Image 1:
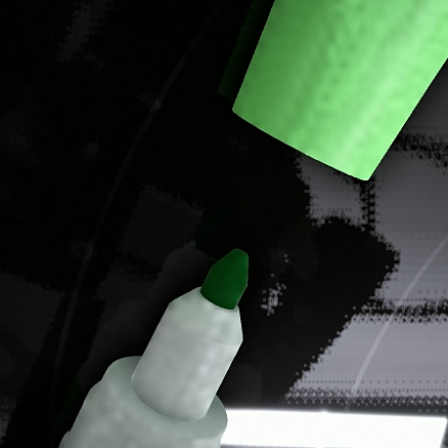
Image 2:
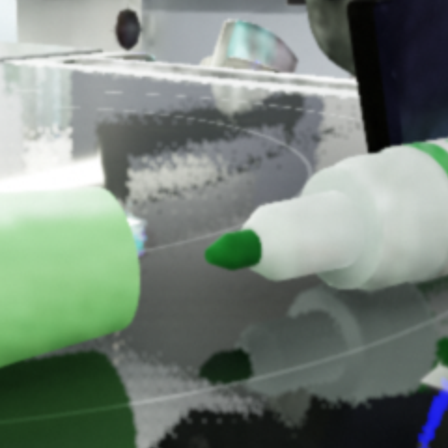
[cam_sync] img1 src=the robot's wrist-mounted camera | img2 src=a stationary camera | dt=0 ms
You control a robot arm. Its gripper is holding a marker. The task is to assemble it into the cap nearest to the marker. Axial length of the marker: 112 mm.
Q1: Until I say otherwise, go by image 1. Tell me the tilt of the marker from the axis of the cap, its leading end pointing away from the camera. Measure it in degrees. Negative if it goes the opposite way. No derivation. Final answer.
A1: 1
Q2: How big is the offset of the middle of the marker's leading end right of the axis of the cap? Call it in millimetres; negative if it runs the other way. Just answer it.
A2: -0.3
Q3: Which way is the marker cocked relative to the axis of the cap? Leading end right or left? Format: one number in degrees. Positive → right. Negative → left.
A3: 0
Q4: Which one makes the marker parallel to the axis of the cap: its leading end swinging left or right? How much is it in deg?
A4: 0°
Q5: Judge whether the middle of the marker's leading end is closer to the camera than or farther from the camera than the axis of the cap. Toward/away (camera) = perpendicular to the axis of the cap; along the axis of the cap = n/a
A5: Farther
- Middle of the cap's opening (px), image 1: (300, 144)
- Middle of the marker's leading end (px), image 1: (241, 251)
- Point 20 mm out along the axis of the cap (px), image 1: (213, 311)
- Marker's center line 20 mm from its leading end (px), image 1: (165, 401)
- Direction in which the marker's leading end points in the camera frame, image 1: [0.44, -0.87, -0.24]
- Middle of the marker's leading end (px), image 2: (207, 256)
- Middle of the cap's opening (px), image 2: (105, 259)
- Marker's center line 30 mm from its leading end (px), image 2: (400, 215)
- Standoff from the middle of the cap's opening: 13.1 mm
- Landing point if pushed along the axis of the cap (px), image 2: (104, 275)
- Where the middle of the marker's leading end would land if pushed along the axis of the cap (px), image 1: (298, 142)
